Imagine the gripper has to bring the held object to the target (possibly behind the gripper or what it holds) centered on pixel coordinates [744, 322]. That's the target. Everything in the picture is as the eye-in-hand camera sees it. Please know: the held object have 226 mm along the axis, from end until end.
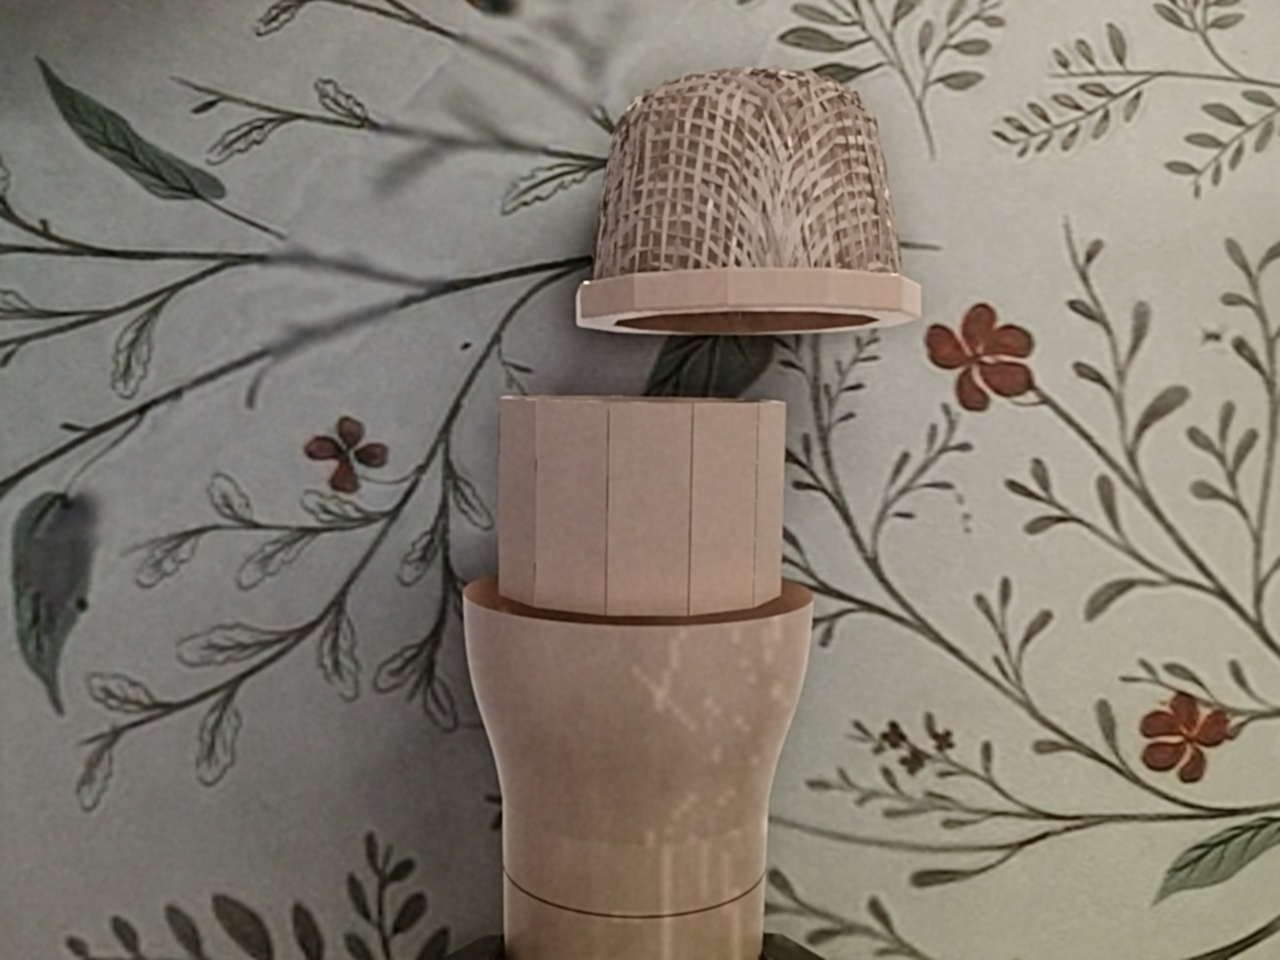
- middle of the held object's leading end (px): [641, 399]
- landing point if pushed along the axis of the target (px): [641, 307]
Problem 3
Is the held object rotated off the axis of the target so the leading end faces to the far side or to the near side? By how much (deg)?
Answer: near side, 2°
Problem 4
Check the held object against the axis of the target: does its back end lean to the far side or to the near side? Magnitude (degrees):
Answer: far side, 2°
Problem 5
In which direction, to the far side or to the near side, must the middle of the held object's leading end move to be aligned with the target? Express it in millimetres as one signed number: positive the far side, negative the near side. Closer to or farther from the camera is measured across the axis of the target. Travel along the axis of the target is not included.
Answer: 25
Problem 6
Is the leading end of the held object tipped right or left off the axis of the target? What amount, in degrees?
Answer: right, 1°
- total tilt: 2°
